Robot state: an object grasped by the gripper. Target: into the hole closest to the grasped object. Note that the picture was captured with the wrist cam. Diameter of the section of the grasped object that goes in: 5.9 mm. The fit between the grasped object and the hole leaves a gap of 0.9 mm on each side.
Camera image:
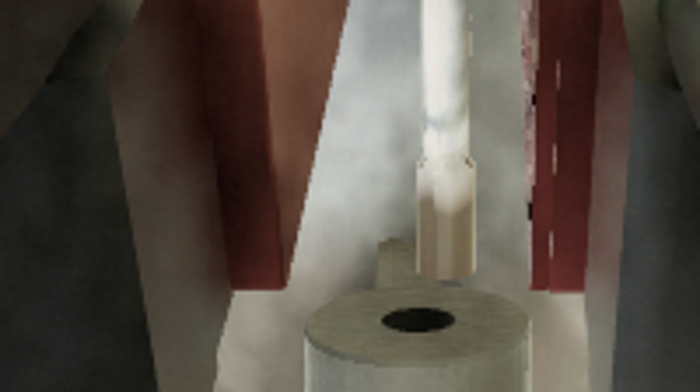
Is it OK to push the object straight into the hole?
No. Shift the object 2.8 mm left and 2.1 mm away from the camera. Then push it straight in.
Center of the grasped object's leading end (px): (446, 270)
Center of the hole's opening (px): (418, 319)
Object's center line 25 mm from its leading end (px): (446, 26)
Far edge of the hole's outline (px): (419, 307)
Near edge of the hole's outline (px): (418, 332)
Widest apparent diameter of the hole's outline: 75 px
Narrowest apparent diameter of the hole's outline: 25 px
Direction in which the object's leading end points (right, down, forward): [-0.01, 0.99, 0.17]
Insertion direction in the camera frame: [-0.01, 0.99, 0.16]
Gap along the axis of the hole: 5.9 mm
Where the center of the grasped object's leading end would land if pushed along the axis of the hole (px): (446, 326)
